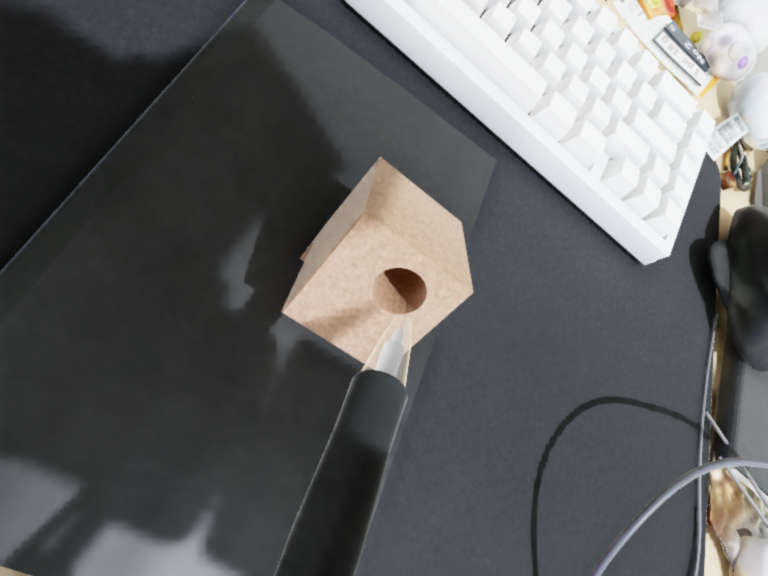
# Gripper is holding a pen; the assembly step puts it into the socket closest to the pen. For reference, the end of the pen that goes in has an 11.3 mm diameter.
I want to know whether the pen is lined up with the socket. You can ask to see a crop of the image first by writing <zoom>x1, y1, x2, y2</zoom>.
<zoom>280, 260, 570, 550</zoom>
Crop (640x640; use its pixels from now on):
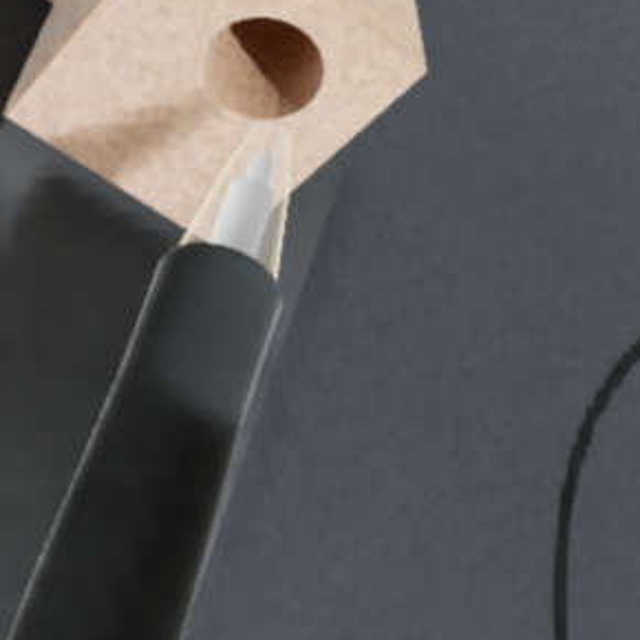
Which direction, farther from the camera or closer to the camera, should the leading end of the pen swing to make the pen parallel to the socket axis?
farther
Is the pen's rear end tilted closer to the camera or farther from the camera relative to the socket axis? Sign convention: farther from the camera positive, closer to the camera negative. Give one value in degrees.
14
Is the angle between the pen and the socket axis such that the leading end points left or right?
right
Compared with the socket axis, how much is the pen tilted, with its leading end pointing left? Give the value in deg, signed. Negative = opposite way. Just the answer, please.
-12
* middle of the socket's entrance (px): (262, 70)
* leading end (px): (272, 133)
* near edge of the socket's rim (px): (266, 17)
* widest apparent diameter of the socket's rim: 123 px
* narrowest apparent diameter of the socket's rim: 102 px
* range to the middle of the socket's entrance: 10.6 cm
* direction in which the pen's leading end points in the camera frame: [0.29, -0.70, 0.66]
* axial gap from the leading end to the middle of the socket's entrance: 11.3 mm
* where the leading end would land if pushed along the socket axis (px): (276, 71)
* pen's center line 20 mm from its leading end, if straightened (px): (262, 280)
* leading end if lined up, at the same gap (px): (257, 132)
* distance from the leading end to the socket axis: 1.5 mm
